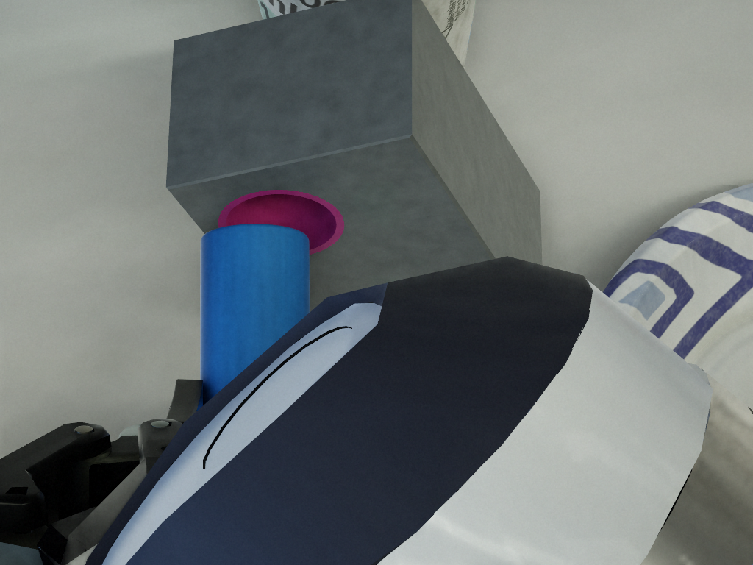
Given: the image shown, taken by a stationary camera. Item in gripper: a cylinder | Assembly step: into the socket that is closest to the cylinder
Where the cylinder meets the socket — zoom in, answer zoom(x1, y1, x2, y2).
zoom(150, 90, 440, 380)
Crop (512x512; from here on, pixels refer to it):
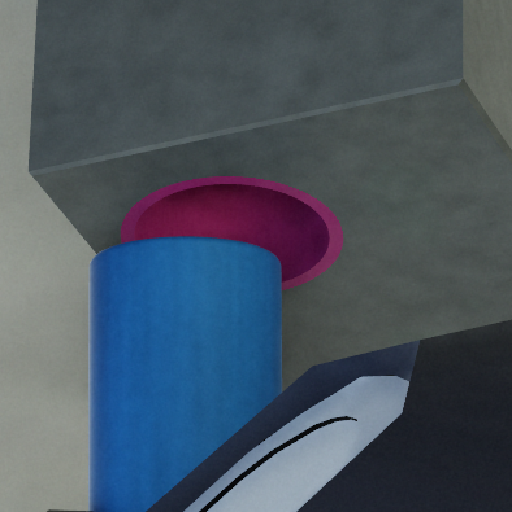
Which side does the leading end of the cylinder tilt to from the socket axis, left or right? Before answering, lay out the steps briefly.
Leading end at [185, 260]
30 mm back along its center line: [185, 451]
If it were straight, that would be at [179, 430]
The difference has a component of 6.6 px right
At about 6.67 px/mm, that's 6.6 / 6.67 = 1.0 mm
Its tail end leans asin(1.0 / 30) = 2° that way, so its leading end points left
Answer: left
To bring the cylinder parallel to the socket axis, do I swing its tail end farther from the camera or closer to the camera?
closer
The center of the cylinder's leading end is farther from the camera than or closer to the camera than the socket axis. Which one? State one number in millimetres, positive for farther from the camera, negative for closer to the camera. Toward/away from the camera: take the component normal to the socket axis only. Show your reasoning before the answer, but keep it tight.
Leading end at [185, 260], socket at [232, 237]
Gap along the axis ≈ 5.7 mm
Pushed straight in, it lands at [186, 229]
Its miss has a component of 6.4 px closer to the camera
Scale that way ≈ 3.5 px/mm
Offset = 6.4 / 3.5 = 1.8 mm
Answer: -1.8
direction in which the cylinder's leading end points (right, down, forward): [-0.01, -0.97, 0.26]
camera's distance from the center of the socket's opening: 75.8 cm
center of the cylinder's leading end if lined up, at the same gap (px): [231, 268]
